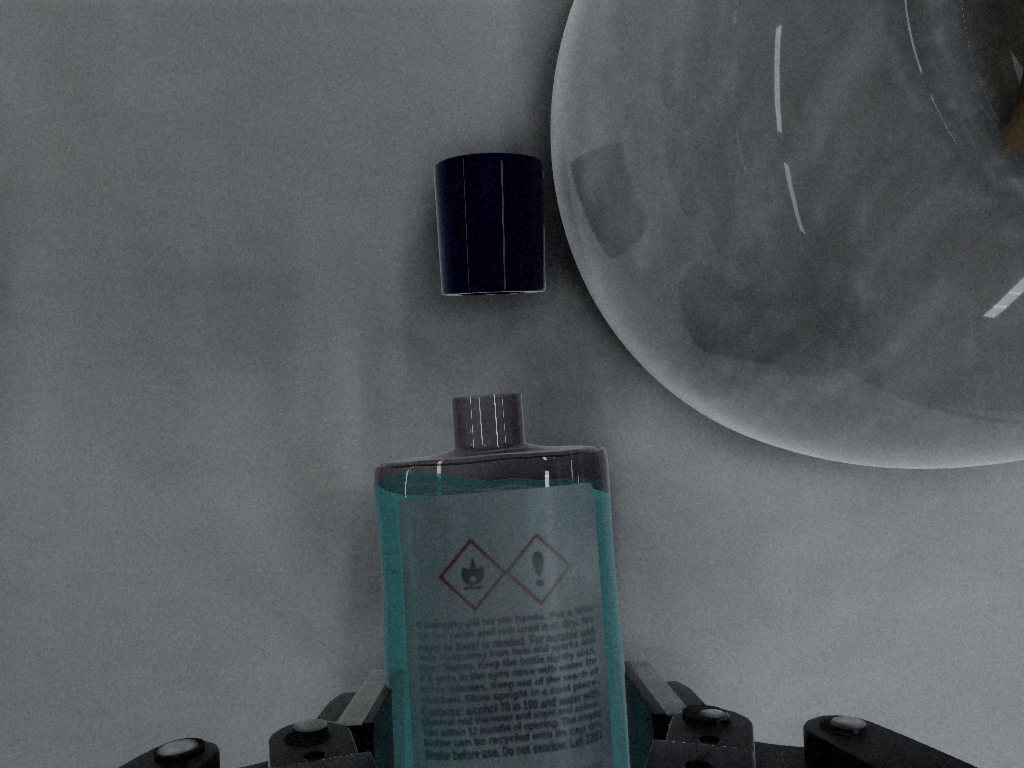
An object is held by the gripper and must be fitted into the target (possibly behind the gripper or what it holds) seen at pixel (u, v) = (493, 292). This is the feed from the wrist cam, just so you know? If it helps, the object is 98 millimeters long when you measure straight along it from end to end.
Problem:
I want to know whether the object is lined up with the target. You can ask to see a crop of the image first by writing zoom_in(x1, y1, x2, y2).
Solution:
zoom_in(240, 230, 700, 690)
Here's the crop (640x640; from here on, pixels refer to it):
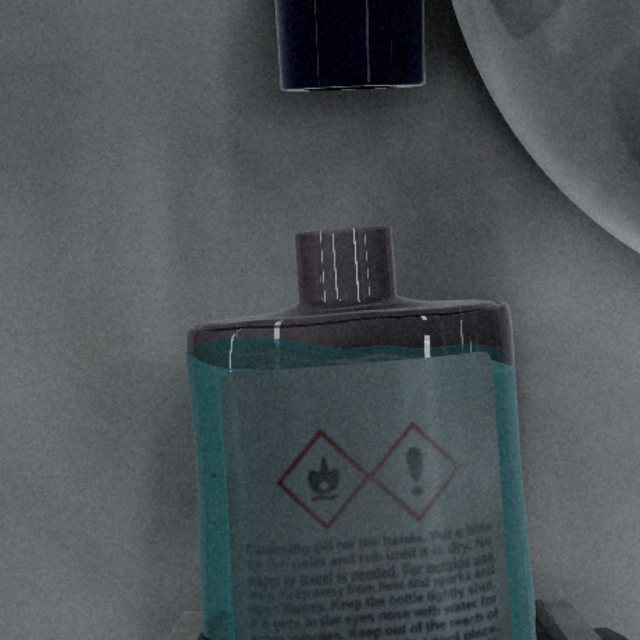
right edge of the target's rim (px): x=402, y=84
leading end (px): x=342, y=231
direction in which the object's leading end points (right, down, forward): [-0.07, -1.00, 0.05]
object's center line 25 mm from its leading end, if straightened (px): x=352, y=390
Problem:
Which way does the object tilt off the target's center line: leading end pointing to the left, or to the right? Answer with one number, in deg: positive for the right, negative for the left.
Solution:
-1
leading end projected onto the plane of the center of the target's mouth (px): x=334, y=87
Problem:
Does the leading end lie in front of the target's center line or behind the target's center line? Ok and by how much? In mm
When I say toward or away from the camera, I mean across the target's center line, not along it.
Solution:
Can't tell exactly from this view: probably between 10 mm in front and 12 mm behind. I'd look again from closer, or from another side.
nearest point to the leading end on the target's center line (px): x=361, y=228
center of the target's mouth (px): x=353, y=87
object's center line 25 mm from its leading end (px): x=354, y=395
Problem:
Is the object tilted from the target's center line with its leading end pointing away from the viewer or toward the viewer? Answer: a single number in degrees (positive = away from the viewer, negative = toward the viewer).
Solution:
8
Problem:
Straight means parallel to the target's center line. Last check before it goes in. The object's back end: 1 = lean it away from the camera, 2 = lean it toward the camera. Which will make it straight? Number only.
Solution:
1
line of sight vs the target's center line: 88°
